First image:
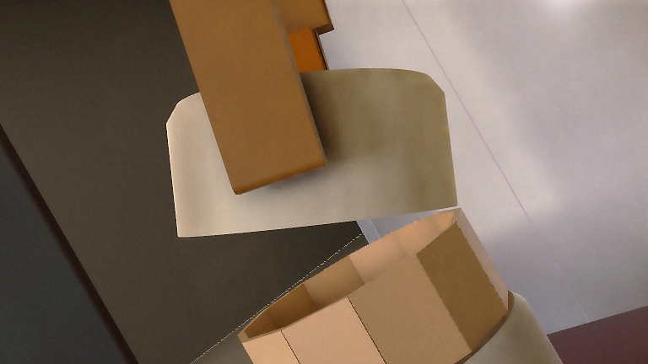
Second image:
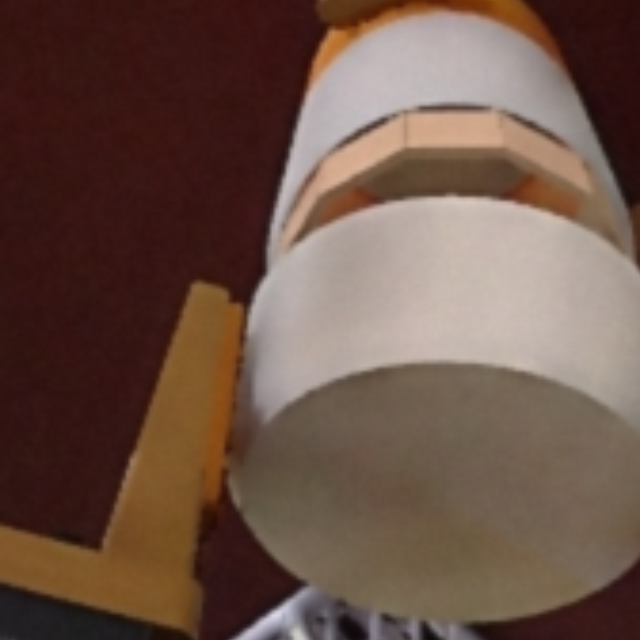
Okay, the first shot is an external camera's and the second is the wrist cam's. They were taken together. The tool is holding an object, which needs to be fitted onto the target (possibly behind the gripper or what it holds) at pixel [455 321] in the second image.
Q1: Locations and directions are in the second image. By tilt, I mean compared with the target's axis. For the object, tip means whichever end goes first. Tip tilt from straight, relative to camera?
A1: 23° toward the camera.
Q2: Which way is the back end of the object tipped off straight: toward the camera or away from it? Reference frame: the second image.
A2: The back end is tipped away from the camera.
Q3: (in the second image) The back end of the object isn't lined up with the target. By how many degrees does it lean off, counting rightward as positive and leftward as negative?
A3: -5°
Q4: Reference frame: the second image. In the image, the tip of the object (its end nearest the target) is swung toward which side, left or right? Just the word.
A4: right
